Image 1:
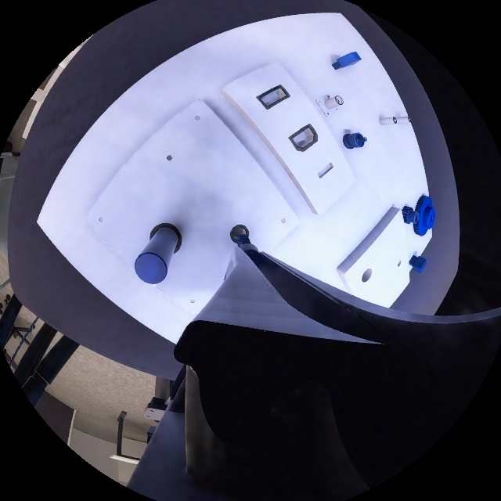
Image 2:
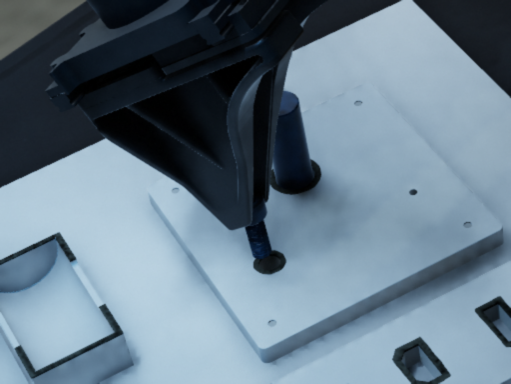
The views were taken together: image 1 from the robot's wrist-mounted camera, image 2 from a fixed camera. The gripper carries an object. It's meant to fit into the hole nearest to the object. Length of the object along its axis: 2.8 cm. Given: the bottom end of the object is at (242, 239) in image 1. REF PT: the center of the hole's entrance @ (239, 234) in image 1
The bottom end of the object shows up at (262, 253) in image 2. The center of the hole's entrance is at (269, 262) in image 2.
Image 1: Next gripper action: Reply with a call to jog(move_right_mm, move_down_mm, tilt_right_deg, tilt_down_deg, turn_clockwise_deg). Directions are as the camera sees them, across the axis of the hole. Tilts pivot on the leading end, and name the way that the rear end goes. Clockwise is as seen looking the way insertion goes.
jog(-0.7, -1.9, 5, -4, 0)
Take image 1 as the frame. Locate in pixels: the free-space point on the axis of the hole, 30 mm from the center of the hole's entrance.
(251, 250)
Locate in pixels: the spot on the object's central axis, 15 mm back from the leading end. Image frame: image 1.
(246, 249)
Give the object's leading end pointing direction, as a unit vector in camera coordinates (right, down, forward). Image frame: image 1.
[-0.16, -0.43, 0.89]
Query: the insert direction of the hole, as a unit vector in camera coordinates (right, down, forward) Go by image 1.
[-0.26, -0.36, 0.90]
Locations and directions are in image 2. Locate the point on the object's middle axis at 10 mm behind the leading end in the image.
(257, 234)
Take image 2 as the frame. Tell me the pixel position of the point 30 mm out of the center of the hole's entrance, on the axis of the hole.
(257, 210)
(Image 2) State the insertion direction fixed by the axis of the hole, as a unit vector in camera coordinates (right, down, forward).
[0.16, 0.70, 0.70]
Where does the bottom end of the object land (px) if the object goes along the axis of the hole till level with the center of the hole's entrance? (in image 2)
(264, 263)
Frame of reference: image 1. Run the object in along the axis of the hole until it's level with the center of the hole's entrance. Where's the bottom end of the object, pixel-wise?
(240, 236)
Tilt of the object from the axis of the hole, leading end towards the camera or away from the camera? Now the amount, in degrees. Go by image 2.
6.6 degrees towards
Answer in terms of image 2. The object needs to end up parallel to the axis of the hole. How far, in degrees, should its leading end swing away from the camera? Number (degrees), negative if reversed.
6.6
